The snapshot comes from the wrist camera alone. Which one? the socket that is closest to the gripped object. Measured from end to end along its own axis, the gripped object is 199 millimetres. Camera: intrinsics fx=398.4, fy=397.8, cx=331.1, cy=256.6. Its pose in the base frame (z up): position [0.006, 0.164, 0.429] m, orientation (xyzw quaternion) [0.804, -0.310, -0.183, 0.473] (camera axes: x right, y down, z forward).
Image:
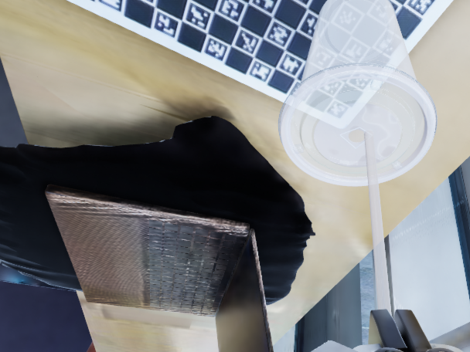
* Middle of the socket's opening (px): [355, 138]
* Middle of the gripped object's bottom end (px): [368, 133]
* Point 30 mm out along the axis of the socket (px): [356, 173]
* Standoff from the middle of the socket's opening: 3.6 mm
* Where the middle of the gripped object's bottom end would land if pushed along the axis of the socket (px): [368, 129]
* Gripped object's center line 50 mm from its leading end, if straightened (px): [372, 197]
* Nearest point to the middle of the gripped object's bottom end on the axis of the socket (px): [355, 142]
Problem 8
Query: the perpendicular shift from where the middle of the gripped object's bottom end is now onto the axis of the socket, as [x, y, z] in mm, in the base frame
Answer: [-11.0, -0.2, 0.0]
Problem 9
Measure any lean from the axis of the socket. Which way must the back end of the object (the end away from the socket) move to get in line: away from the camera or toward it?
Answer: Away from the camera
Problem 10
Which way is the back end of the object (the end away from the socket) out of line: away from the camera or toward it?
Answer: Toward it
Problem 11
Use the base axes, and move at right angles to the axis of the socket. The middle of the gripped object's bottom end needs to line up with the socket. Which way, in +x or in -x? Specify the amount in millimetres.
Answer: -x, 11.0 mm
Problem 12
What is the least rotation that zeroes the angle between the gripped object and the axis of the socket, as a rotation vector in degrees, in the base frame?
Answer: [4, -4, 0]
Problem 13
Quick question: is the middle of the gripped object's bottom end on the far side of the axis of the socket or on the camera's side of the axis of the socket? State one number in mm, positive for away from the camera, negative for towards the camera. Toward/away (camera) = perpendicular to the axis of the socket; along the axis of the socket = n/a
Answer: -6.7
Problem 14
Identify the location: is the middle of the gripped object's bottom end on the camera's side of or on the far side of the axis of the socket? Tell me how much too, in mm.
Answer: Camera's side, 6.7 mm
